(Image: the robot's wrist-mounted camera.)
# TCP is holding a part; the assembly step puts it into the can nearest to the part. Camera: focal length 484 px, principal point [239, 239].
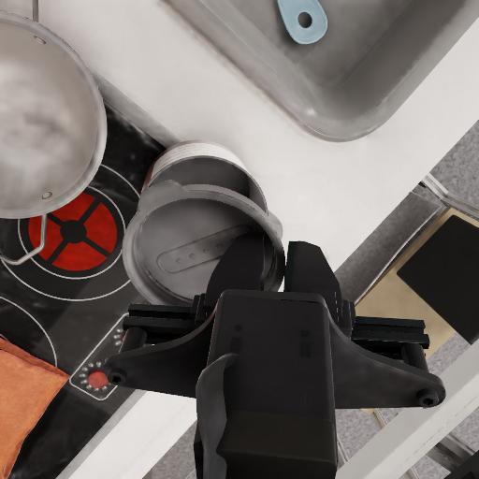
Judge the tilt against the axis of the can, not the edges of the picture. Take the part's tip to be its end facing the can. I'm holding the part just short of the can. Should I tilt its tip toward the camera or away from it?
Away from the camera.

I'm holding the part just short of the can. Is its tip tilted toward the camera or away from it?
Toward the camera.

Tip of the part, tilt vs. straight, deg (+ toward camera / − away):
12°

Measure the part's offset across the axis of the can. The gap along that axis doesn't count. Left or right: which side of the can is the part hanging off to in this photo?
left

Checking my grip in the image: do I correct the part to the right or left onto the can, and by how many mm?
Right, 0.8 mm

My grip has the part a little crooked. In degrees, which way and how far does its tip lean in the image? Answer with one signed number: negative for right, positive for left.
-14°
